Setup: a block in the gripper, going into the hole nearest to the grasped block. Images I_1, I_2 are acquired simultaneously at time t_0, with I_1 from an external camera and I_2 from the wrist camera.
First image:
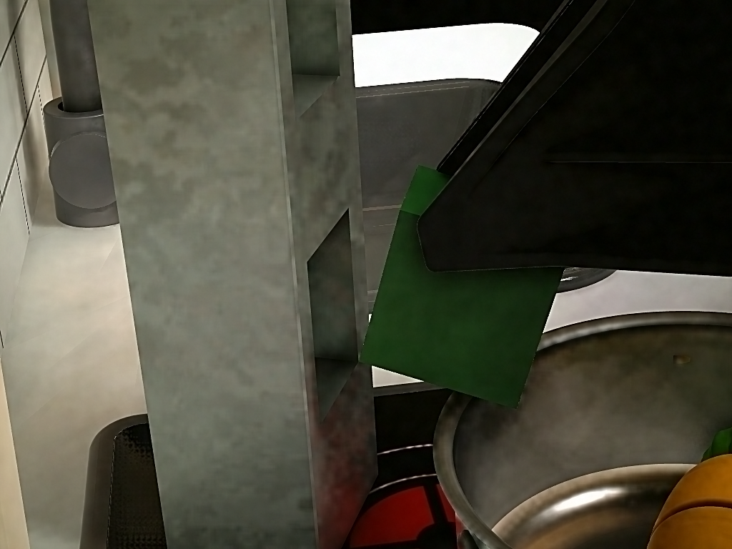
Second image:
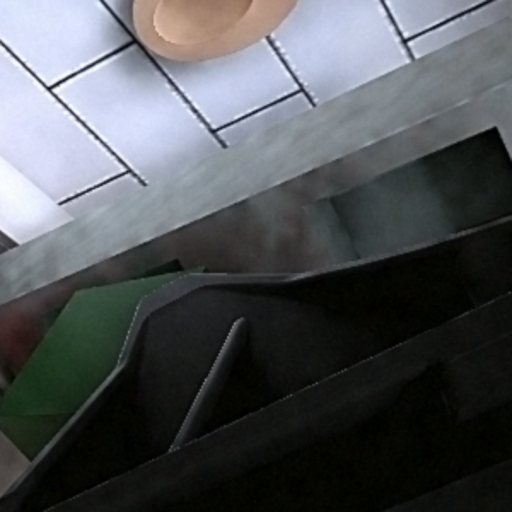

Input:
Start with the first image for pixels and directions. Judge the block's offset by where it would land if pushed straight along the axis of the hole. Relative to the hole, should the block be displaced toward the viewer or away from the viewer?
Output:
Away from the viewer
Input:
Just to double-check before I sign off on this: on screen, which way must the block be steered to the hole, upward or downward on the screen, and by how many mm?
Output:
Downward, 14 mm
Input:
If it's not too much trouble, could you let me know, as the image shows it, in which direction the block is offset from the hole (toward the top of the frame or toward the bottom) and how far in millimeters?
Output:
Toward the top of the frame, 14 mm
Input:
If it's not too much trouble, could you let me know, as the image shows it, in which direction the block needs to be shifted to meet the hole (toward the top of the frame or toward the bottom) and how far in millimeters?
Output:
Toward the bottom of the frame, 14 mm
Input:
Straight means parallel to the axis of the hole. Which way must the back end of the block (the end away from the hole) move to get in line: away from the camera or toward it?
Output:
Toward it
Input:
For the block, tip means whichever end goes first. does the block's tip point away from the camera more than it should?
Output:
no
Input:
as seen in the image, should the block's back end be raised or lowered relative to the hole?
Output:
it should be raised.
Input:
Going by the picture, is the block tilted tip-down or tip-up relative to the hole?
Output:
tip-up
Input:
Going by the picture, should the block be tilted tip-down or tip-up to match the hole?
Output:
tip-down
